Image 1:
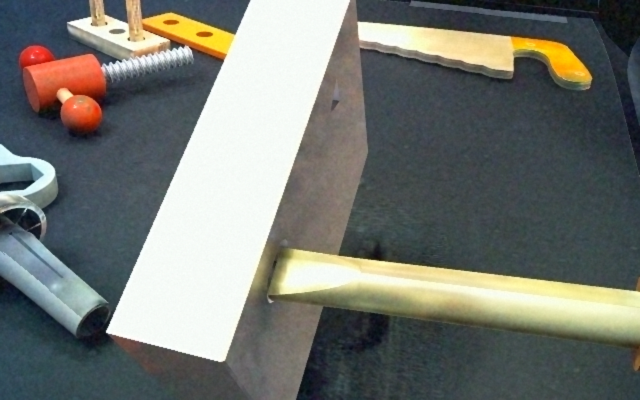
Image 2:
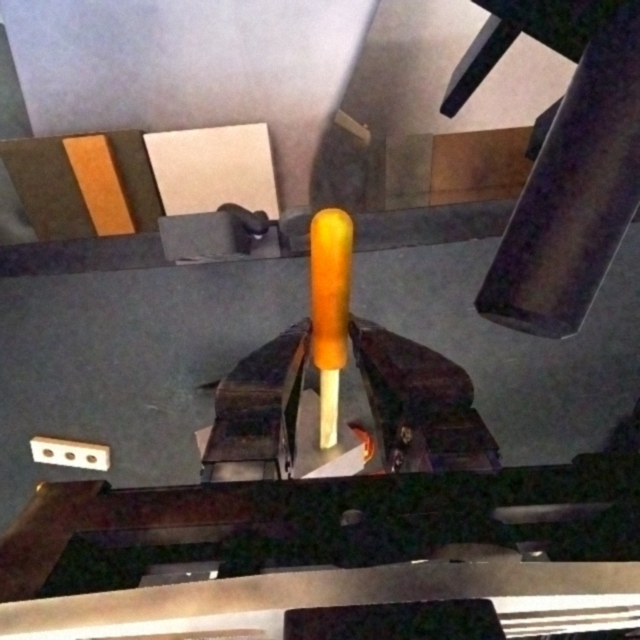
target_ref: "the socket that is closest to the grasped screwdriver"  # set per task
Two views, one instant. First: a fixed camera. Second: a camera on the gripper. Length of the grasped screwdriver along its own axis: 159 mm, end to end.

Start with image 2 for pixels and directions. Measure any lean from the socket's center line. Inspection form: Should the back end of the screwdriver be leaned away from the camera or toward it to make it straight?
The back end should be leaned 6.5° away from the camera.
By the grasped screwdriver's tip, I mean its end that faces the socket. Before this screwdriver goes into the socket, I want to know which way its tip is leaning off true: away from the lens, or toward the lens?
Away from the lens
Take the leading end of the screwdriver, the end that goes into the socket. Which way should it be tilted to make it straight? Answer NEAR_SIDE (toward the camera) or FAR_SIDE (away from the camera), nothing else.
NEAR_SIDE
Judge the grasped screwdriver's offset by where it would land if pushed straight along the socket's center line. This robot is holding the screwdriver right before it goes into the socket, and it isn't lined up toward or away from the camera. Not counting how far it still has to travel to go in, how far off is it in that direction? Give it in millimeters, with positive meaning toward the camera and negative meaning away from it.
+3.1 mm
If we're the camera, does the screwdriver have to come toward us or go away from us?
away from us
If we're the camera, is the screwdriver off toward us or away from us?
toward us
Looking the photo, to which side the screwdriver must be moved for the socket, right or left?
Left
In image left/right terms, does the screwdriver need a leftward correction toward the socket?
Yes
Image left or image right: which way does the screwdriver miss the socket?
Image right
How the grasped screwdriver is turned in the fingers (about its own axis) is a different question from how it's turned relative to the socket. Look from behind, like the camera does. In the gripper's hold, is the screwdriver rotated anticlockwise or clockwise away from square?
It's rotated anticlockwise by 28.5 degrees.
